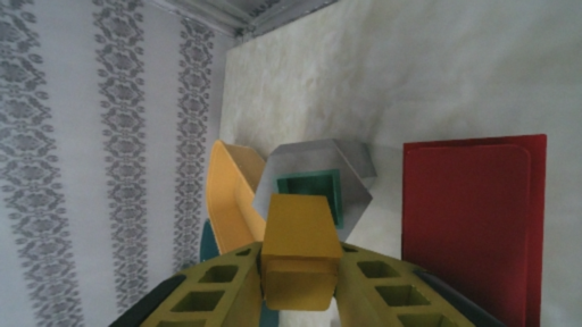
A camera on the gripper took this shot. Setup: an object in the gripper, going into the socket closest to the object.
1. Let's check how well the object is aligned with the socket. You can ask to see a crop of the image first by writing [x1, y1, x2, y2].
[210, 137, 400, 327]
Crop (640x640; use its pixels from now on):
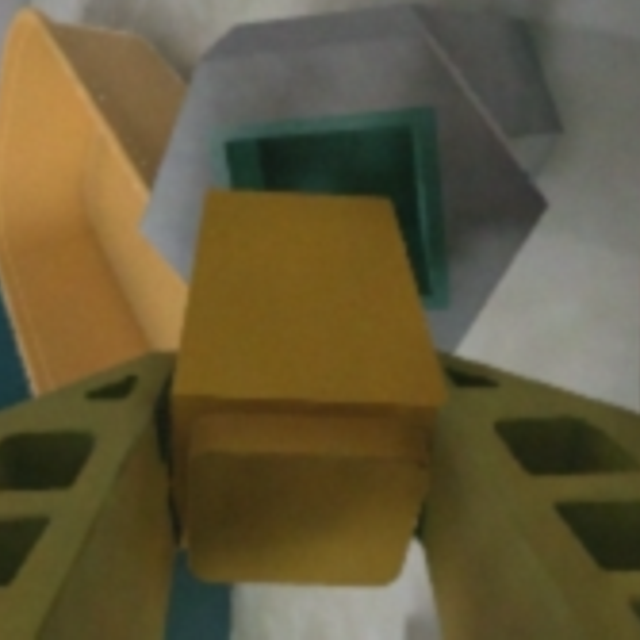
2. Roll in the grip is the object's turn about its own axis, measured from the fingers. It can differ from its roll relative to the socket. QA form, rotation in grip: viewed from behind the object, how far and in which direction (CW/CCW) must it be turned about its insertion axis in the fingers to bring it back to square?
5° CCW
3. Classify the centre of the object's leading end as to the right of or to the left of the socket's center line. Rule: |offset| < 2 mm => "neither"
Left
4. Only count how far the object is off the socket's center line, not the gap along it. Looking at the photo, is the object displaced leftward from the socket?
Yes
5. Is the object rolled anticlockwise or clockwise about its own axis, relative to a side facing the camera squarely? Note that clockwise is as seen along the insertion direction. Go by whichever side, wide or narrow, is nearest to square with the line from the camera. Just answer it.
Clockwise
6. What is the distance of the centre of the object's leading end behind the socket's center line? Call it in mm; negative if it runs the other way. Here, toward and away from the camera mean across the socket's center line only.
6.1
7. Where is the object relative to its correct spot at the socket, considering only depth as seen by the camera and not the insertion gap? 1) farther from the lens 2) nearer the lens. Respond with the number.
1
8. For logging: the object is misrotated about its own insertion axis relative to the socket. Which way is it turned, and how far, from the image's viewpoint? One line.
clockwise 13 degrees
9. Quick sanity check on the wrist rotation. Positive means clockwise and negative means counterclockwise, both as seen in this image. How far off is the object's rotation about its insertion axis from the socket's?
13°
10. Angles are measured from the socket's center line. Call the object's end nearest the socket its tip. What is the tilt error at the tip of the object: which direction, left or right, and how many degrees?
Left, 10°
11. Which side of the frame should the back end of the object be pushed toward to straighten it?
Left
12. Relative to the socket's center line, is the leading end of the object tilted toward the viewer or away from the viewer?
Toward
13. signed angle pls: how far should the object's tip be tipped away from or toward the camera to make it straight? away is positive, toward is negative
+8°
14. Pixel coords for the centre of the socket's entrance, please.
[329, 219]
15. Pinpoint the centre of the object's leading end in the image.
[291, 263]
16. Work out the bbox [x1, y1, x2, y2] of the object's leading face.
[203, 188, 391, 328]
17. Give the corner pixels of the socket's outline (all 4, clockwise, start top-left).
[223, 140], [417, 123], [433, 296], [253, 302]
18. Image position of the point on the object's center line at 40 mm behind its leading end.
[301, 499]
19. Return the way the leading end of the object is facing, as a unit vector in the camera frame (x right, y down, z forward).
[0.00, -0.45, 0.89]
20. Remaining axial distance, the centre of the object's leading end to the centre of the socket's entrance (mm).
7.3 mm
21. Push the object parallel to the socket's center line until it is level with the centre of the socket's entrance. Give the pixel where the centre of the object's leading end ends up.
[295, 241]
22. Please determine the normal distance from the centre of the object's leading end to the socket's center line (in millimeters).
8.3 mm
